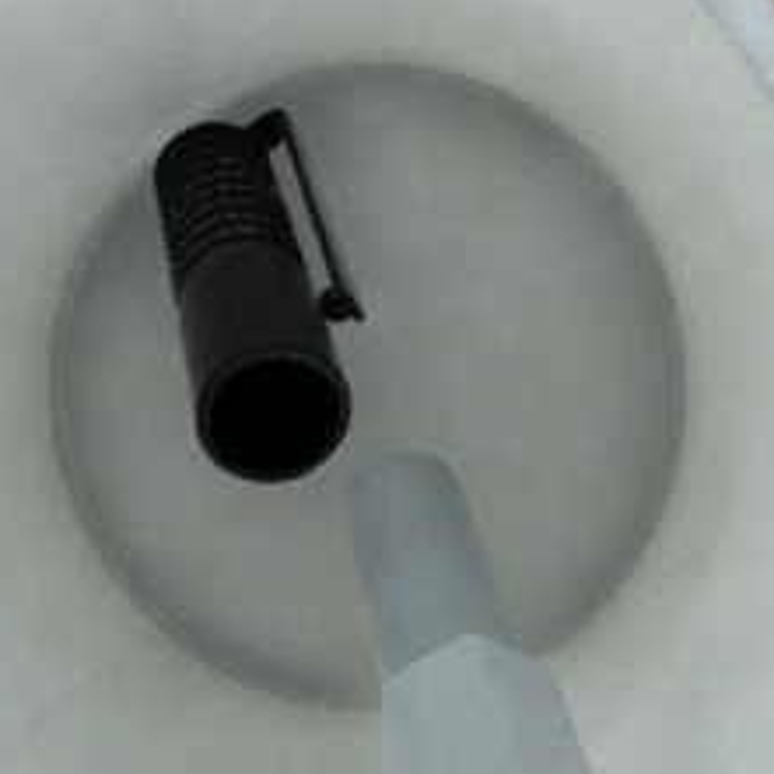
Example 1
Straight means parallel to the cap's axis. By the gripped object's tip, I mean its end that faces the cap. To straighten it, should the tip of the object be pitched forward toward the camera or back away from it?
The tip should be pitched forward toward the camera.
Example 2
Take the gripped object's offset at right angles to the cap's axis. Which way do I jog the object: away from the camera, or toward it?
away
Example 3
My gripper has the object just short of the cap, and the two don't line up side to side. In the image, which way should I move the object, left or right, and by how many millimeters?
Left, 7.2 mm
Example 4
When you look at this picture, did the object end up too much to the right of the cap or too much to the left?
right
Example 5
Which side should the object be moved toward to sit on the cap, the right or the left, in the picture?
left
